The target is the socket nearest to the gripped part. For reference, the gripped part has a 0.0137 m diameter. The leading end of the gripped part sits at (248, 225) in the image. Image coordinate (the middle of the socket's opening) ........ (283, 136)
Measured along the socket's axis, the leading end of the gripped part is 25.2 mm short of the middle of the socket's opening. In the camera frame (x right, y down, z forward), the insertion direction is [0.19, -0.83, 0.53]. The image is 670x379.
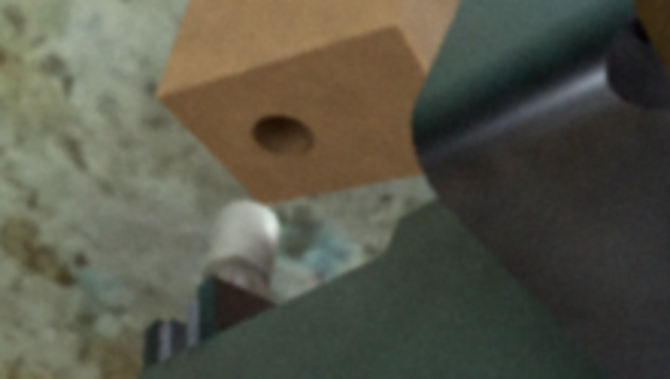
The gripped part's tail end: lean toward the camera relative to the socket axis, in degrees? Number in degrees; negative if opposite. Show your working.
If it were straight, the gripped part would be seen about 59° from end-on
It's seen about 41° from end-on
Its tail end leans 59 - 41 = 18° toward the camera, so its leading end points away from the camera
Final answer: 18
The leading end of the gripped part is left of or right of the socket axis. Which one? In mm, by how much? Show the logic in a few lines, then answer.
Leading end at (248, 225), socket at (283, 136)
Gap along the axis ≈ 25.2 mm
Pushed straight in, it lands at (270, 134)
Its miss has a component of 12.8 px left
Scale that way ≈ 4.36 px/mm
Offset = 12.8 / 4.36 = 2.9 mm
Final answer: left, 2.9 mm
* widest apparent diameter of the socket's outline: 63 px
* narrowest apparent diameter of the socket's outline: 39 px
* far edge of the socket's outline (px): (278, 155)
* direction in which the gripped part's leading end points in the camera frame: [0.12, -0.63, 0.76]
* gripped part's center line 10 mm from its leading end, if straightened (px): (238, 266)
